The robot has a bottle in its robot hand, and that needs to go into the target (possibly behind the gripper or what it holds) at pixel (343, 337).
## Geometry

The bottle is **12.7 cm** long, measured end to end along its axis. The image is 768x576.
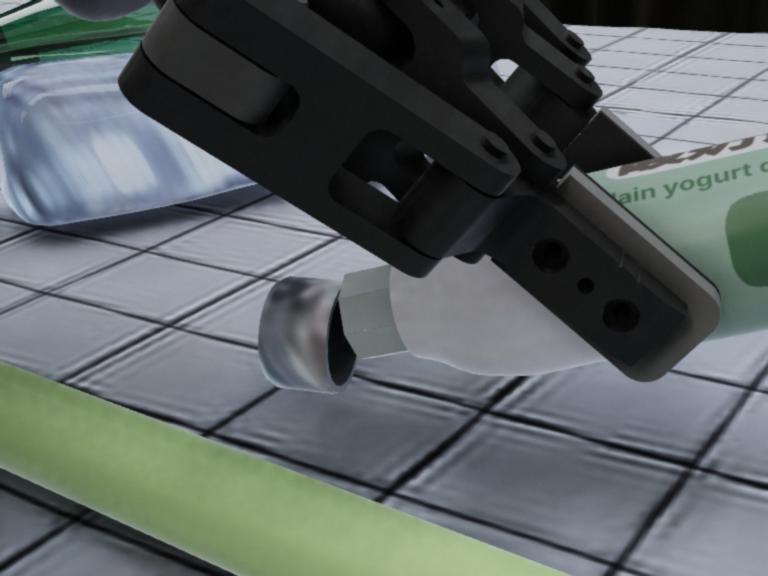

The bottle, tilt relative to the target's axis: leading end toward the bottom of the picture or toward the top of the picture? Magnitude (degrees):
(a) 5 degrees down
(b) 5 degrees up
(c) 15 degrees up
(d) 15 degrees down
d
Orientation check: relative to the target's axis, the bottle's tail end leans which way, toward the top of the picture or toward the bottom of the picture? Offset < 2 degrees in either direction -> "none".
Up
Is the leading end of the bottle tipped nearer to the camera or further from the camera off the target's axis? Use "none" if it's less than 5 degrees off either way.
Further
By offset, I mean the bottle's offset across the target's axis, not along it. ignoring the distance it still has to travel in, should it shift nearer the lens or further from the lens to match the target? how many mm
further from the lens, 2.9 mm
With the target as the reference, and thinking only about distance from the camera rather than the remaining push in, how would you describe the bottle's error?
Closer to the camera than the target
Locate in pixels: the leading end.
[358, 316]
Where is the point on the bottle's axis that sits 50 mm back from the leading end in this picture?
[581, 271]
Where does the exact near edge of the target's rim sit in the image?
[328, 336]
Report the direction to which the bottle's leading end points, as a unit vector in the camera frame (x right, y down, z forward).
[-0.91, 0.19, 0.36]
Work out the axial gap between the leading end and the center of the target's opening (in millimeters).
3.8 mm
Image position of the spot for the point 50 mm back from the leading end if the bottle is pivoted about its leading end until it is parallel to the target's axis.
[588, 338]
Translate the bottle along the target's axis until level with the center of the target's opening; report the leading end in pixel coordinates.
[342, 315]
